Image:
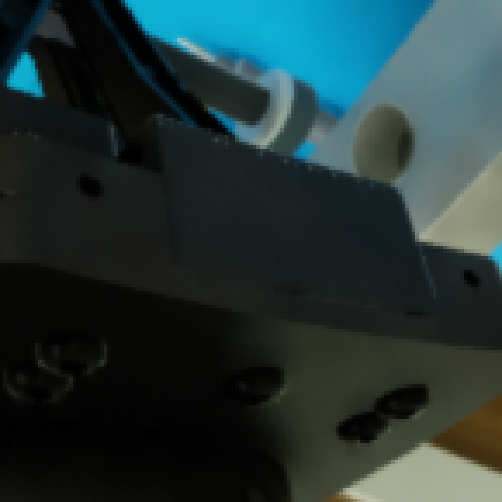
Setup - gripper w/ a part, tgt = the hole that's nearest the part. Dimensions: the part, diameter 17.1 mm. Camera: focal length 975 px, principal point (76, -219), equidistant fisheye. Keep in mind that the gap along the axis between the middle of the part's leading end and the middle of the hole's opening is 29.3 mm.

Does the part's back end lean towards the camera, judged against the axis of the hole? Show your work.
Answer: If it were straight, the part would be seen about 51° from end-on
It's seen about 62° from end-on
Its back end leans 62 - 51 = 11° away from the camera, so its leading end points towards the camera
Answer: No
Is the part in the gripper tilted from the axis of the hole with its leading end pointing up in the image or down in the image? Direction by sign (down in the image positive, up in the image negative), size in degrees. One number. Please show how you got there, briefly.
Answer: Leading end at (294, 123)
20 mm back along its center line: (211, 86)
If it were straight, that would be at (213, 111)
The difference has a component of 25.2 px up in the image
At about 5.18 px/mm, that's 25.2 / 5.18 = 4.9 mm
Its back end leans asin(4.9 / 20) = 14° that way, so its leading end points down in the image
Answer: 14
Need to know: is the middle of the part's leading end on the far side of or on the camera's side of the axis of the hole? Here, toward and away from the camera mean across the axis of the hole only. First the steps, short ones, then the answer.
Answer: Leading end at (294, 123), hole at (381, 146)
Gap along the axis ≈ 29.3 mm
Pushed straight in, it lands at (396, 135)
Its miss has a component of 13.0 px towards the camera
Scale that way ≈ 3.17 px/mm
Offset = 13.0 / 3.17 = 4.1 mm
Answer: Camera's side
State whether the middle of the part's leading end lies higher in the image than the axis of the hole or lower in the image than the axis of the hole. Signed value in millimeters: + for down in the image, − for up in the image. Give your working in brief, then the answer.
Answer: Leading end at (294, 123), hole at (381, 146)
Gap along the axis ≈ 29.3 mm
Pushed straight in, it lands at (396, 135)
Its miss has a component of 12.1 px up in the image
Scale that way ≈ 4.52 px/mm
Offset = 12.1 / 4.52 = 2.7 mm
Answer: -2.7
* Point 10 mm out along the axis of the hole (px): (348, 142)
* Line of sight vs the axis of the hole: 46 deg
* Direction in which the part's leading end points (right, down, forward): [0.87, 0.47, 0.14]
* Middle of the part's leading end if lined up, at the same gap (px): (279, 134)
